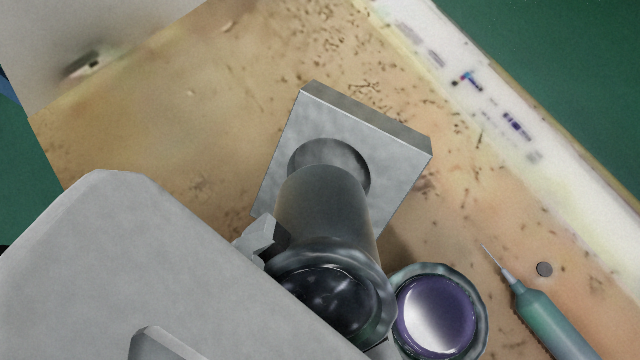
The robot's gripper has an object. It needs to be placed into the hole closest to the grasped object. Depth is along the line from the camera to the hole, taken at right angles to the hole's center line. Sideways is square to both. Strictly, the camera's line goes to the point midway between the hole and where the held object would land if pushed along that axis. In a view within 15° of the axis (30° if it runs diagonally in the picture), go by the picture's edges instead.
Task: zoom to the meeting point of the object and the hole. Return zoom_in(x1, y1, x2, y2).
zoom_in(130, 70, 420, 360)
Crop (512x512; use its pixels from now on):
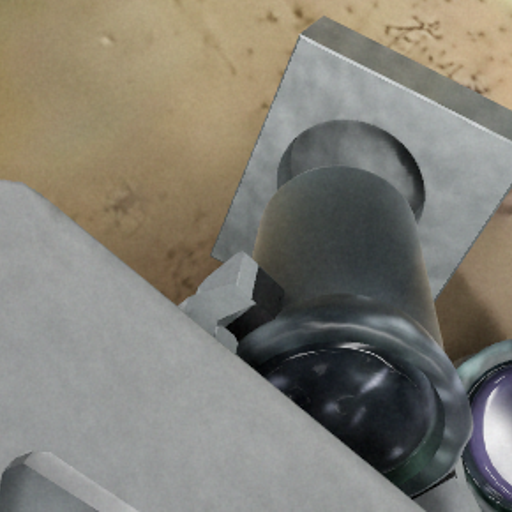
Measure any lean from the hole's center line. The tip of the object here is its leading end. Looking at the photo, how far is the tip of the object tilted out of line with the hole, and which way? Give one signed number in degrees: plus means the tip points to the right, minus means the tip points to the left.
-12°
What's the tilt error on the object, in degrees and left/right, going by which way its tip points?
12° left
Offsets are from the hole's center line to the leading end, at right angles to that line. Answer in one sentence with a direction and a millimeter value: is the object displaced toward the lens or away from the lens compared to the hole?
It is displaced 9.3 mm away from the lens.
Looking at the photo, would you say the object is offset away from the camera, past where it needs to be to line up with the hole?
Yes
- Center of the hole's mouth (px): (349, 191)
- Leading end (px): (338, 233)
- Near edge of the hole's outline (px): (378, 127)
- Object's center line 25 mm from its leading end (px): (337, 269)
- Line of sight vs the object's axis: 30 degrees
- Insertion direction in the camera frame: [0.22, -0.43, 0.88]
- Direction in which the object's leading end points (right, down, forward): [0.01, -0.45, 0.90]
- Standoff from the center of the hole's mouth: 1.70 cm
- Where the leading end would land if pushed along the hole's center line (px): (347, 213)
